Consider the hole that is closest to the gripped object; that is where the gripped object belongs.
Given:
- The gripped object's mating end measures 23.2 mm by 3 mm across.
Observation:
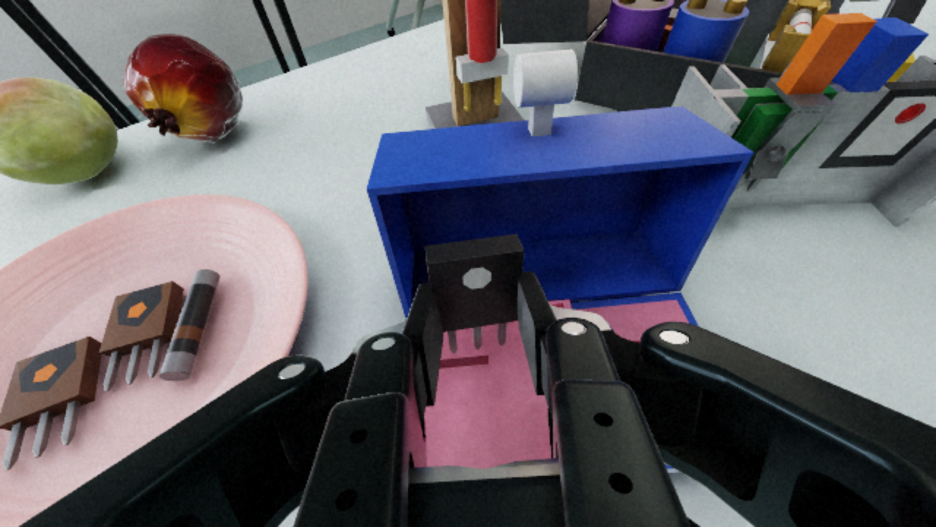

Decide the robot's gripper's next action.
Tilt the gripped object's tail end 11 degrees to the near side, pivoting on its leading end. Twist it 5 degrees clockwise, as seen from its tail end. Move the gripped object 7.7 mm left. Then push it straight in.
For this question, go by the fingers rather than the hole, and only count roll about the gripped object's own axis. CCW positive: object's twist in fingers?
+7°
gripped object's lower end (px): (477, 348)
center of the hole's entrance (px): (461, 362)
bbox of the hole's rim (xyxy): [433, 354, 489, 369]
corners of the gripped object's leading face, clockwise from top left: (451, 351), (502, 342), (503, 346), (452, 354)
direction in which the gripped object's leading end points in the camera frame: [0.04, 0.75, 0.67]
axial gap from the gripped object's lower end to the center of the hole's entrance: 13.0 mm
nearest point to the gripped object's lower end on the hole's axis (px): (459, 350)
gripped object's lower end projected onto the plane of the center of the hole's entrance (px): (478, 360)
